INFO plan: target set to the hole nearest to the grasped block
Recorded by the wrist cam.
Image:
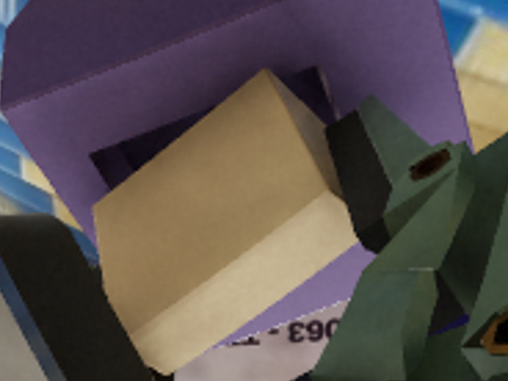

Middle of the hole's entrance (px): [243, 191]
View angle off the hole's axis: 45 degrees
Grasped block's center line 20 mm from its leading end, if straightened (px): [267, 266]
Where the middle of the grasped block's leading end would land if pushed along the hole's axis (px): [245, 190]
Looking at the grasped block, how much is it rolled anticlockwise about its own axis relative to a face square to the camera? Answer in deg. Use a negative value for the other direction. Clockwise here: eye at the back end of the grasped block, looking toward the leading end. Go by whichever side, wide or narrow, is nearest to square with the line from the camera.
23
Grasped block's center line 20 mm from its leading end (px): [272, 261]
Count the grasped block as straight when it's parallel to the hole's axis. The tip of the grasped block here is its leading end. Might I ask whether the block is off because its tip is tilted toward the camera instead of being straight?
No
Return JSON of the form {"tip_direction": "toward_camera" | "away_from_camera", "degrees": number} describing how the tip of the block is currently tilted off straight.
{"tip_direction": "away_from_camera", "degrees": 3}
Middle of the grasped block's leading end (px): [247, 199]
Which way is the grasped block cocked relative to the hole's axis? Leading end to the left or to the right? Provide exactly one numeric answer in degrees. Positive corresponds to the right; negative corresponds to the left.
-3
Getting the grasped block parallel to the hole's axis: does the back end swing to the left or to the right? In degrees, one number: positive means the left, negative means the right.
3
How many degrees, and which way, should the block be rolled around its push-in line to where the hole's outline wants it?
19° clockwise.
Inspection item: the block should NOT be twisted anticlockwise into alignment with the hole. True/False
True
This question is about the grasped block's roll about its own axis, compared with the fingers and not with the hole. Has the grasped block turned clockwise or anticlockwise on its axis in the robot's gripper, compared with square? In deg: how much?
Anticlockwise, 7 degrees
